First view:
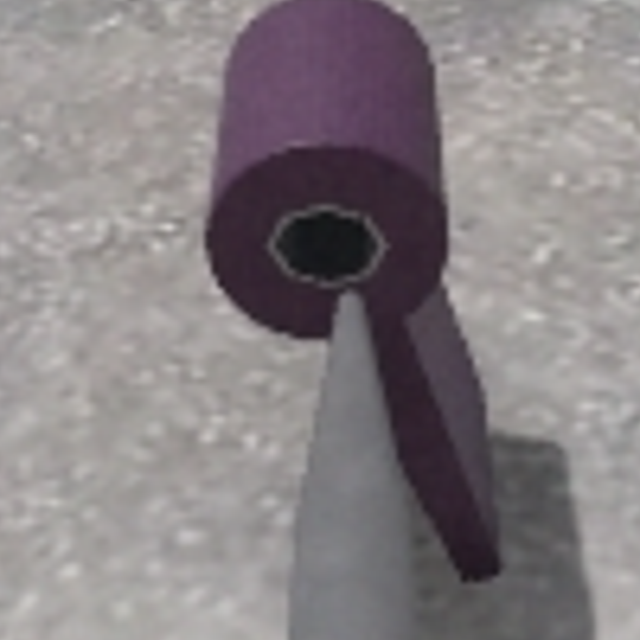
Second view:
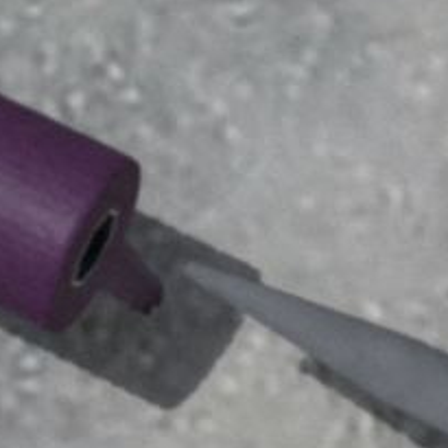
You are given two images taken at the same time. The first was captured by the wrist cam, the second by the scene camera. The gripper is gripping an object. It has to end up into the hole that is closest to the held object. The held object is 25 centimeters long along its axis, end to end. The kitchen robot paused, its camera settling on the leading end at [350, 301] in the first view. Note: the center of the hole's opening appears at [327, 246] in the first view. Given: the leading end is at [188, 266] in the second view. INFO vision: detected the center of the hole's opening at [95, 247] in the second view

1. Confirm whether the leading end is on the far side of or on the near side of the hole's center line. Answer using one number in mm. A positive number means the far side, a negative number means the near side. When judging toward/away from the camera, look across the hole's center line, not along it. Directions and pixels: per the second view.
-0.8
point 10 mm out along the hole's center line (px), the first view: [326, 317]
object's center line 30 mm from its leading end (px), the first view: [351, 576]
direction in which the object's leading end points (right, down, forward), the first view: [0.00, -0.52, 0.86]
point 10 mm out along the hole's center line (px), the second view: [177, 287]
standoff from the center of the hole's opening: 10.3 mm
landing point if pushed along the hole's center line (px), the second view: [103, 225]
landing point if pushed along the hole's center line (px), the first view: [350, 229]
